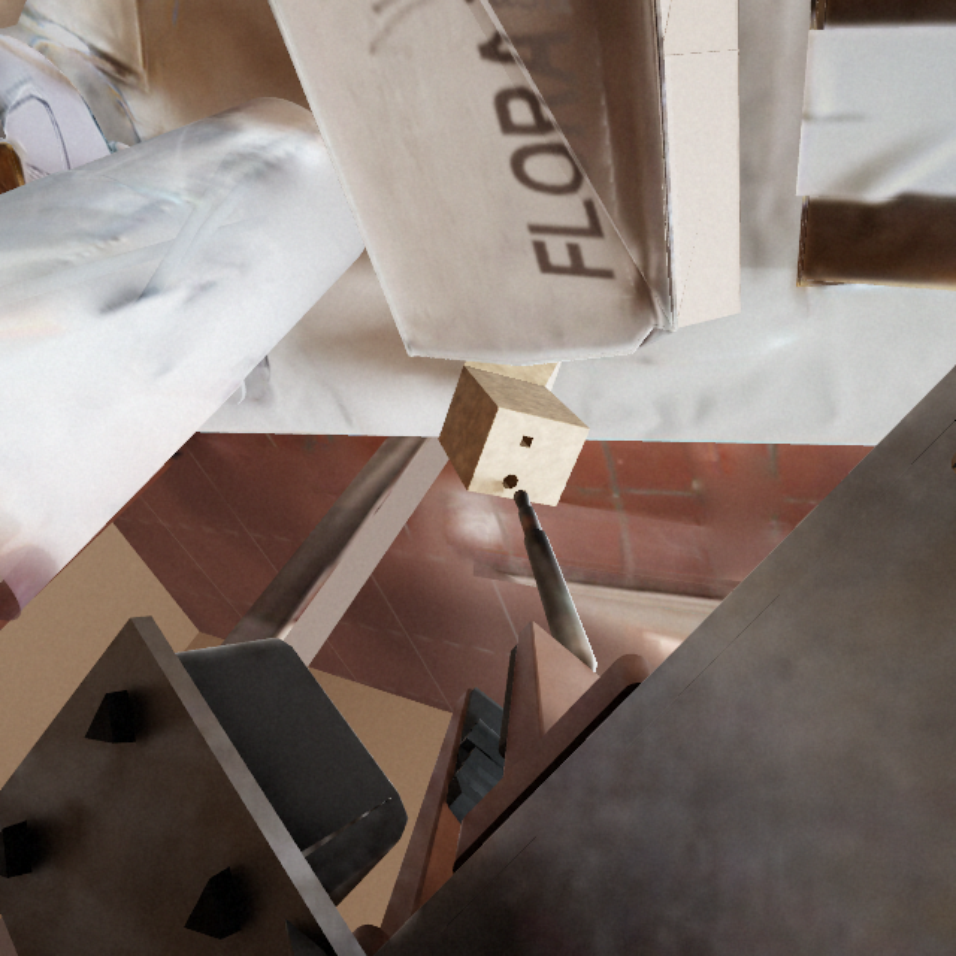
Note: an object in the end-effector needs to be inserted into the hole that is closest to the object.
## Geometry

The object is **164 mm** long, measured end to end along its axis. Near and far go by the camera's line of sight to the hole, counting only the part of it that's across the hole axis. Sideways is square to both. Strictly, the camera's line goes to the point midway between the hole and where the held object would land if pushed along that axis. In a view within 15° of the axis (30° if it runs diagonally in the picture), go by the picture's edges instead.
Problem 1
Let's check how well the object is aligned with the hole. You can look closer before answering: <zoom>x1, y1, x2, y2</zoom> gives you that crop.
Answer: <zoom>460, 400, 610, 550</zoom>
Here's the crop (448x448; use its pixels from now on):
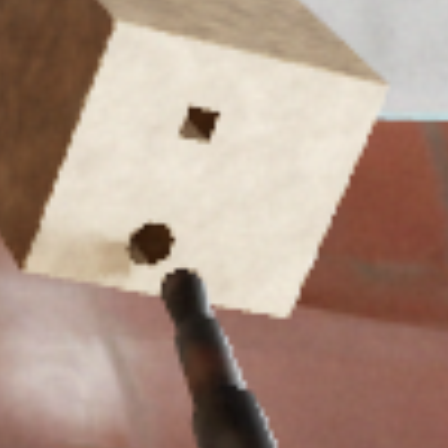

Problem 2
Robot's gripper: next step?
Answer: Tilt the object's back end 6 degrees right and 17 degrees away from the camera, pivoting on its leading end. Shift the object 1.8 mm towards the camera. Then push it straight in.

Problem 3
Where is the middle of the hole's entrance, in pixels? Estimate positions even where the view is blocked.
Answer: [150, 244]

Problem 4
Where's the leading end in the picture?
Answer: [181, 287]

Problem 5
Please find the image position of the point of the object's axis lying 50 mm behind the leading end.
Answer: [230, 427]

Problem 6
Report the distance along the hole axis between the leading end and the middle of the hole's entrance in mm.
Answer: 10.6 mm

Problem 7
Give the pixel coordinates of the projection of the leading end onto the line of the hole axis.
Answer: [175, 279]

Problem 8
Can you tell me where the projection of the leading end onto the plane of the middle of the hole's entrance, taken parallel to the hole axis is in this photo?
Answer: [157, 252]
